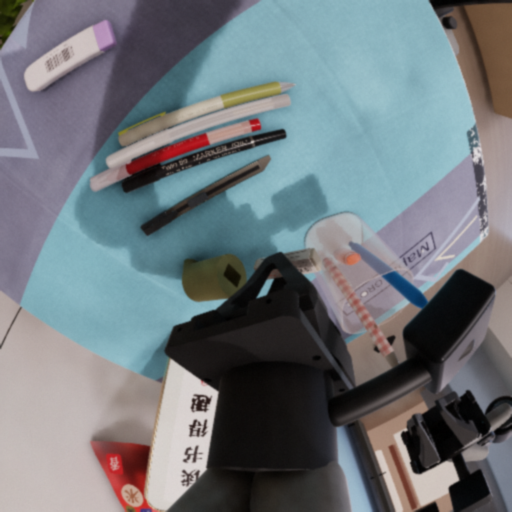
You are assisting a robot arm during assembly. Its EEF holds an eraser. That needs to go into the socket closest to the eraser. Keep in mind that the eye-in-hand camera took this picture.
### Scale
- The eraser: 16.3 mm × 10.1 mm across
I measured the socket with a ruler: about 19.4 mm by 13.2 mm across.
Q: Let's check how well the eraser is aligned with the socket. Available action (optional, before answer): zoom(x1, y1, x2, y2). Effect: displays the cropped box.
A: zoom(190, 180, 340, 330)
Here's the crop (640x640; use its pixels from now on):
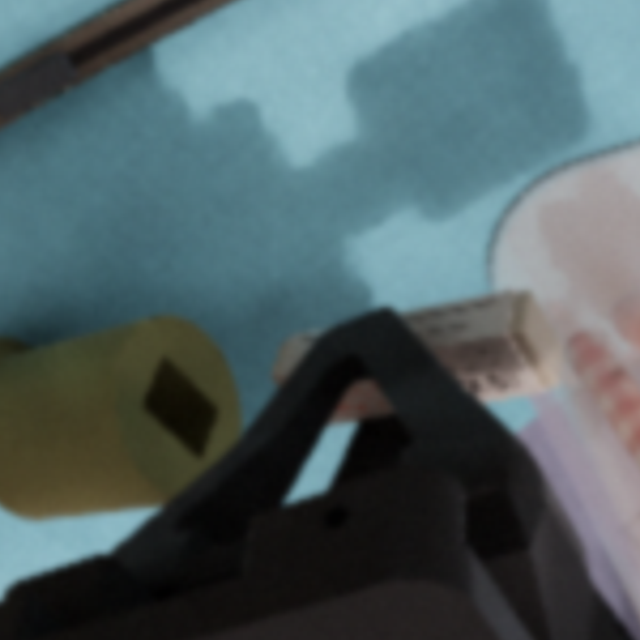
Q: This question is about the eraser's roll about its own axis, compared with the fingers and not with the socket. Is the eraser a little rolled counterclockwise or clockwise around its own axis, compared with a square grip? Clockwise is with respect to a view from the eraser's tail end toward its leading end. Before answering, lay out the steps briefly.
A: Across its leading end, its midline runs from (290, 403) to (303, 364)
Square in the fingers, that would run from (289, 401) to (304, 366)
So it's rolled about 7° counterclockwise
Answer: Counterclockwise
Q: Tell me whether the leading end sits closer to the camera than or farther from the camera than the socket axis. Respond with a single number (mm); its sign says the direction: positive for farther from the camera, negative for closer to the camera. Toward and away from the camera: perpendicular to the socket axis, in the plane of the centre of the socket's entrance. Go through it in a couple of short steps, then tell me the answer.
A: Leading end at (296, 383), socket at (182, 407)
Gap along the axis ≈ 26.8 mm
Pushed straight in, it lands at (191, 404)
Its miss has a component of 10.2 px farther from the camera
Scale that way ≈ 3.22 px/mm
Offset = 10.2 / 3.22 = 3.2 mm
Answer: 3.2
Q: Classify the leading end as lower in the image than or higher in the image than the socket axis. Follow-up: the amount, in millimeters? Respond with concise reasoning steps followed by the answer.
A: Leading end at (296, 383), socket at (182, 407)
Gap along the axis ≈ 26.8 mm
Pushed straight in, it lands at (191, 404)
Its miss has a component of 1.8 px up in the image
Scale that way ≈ 4.91 px/mm
Offset = 1.8 / 4.91 = 0.4 mm
Answer: Higher, 0.4 mm
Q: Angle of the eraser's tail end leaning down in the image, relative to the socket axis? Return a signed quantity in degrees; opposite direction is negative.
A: 1
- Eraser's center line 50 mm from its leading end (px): (540, 339)
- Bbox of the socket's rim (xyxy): [141, 353, 219, 461]
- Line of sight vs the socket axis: 49 degrees
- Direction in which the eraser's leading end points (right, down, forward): [-0.81, 0.17, 0.57]
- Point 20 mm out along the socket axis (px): (259, 392)
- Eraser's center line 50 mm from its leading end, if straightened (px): (537, 334)
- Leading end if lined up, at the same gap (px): (287, 387)
